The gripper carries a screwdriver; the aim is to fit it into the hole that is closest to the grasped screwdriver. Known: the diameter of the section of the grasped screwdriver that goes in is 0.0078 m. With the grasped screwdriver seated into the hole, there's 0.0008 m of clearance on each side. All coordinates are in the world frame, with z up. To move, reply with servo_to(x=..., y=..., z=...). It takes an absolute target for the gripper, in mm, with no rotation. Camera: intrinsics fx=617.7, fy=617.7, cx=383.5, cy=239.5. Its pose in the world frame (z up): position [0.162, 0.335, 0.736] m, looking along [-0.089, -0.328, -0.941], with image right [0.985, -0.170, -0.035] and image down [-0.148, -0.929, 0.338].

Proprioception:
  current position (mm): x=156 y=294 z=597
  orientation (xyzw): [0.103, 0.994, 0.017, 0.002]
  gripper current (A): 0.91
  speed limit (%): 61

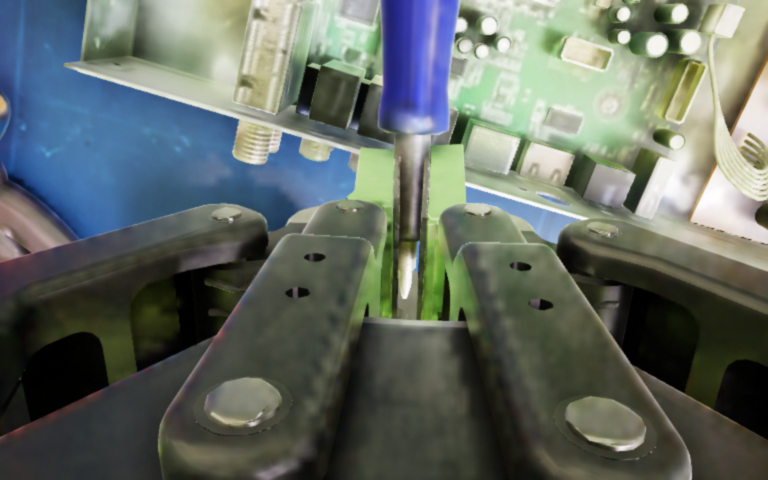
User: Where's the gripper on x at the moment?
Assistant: 156
